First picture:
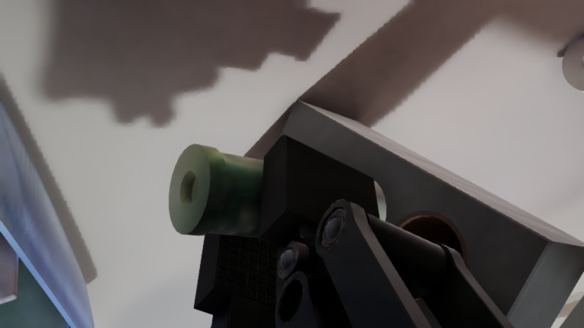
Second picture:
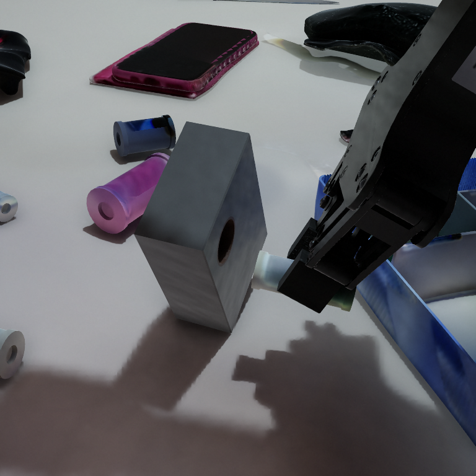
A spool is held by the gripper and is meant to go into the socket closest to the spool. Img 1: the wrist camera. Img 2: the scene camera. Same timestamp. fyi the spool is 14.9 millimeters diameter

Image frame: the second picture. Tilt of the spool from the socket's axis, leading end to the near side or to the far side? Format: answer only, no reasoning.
near side
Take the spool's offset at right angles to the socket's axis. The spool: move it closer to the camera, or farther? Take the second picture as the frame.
Closer
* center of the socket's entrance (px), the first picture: (423, 257)
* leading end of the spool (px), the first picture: (359, 213)
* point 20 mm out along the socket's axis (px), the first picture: (365, 252)
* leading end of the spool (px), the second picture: (255, 269)
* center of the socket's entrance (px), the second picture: (226, 241)
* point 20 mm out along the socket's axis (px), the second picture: (276, 253)
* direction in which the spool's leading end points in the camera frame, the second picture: [-0.97, -0.23, 0.10]
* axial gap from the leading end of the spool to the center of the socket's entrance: 11.7 mm
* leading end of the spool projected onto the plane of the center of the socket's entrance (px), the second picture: (227, 262)
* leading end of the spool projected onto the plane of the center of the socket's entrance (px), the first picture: (391, 218)
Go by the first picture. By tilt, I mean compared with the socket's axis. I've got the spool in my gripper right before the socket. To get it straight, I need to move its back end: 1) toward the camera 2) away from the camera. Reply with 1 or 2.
1
